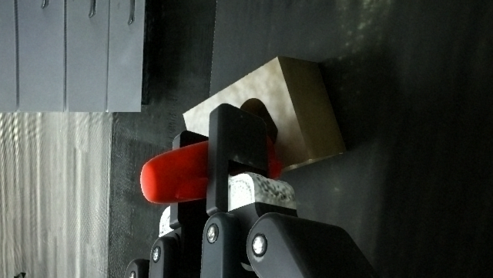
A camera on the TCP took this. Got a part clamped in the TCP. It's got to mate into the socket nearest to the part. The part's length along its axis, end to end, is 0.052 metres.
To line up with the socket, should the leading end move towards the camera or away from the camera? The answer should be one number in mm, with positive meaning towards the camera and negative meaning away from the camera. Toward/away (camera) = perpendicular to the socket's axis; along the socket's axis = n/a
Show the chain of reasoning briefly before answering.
Leading end at [263, 159], socket at [254, 127]
Gap along the axis ≈ 1.1 mm
Pushed straight in, it lands at [265, 159]
Its miss has a component of 6.9 px towards the camera
Scale that way ≈ 1.89 px/mm
Offset = 6.9 / 1.89 = 3.7 mm
Answer: -3.7
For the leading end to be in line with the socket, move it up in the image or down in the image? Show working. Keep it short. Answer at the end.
Leading end at [263, 159], socket at [254, 127]
Gap along the axis ≈ 1.1 mm
Pushed straight in, it lands at [265, 159]
Its miss has a component of 32.8 px down in the image
Scale that way ≈ 2.44 px/mm
Offset = 32.8 / 2.44 = 13.4 mm
Answer: up
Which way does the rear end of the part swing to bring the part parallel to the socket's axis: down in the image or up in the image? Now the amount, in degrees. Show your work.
Leading end at [263, 159]
50 mm back along its center line: [152, 183]
If it were straight, that would be at [159, 178]
The difference has a component of 4.7 px down in the image
At about 3.32 px/mm, that's 4.7 / 3.32 = 1.4 mm
Its rear end leans asin(1.4 / 50) = 2° that way, so its leading end points up in the image
Answer: 2° up
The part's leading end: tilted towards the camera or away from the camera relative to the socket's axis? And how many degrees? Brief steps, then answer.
Leading end at [263, 159]
50 mm back along its center line: [152, 183]
If it were straight, that would be at [159, 178]
The difference has a component of 8.7 px away from the camera
At about 1.9 px/mm, that's 8.7 / 1.9 = 4.6 mm
Its rear end leans asin(4.6 / 50) = 5° that way, so its leading end points towards the camera
Answer: 5° towards
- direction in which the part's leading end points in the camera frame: [0.72, -0.11, 0.69]
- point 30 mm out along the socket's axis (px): [199, 131]
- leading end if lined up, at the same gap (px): [252, 127]
